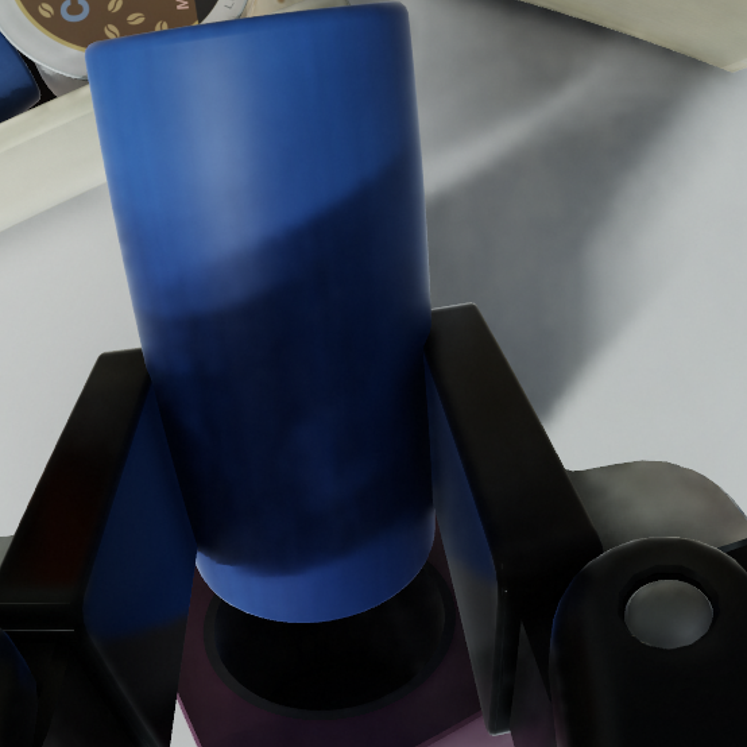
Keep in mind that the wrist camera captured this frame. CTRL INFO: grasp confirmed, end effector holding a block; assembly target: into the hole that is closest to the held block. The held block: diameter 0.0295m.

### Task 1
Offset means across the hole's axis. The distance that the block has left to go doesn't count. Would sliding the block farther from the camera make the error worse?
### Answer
Yes
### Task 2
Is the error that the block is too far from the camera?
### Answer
Yes
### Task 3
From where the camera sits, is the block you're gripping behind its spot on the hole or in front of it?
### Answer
Behind
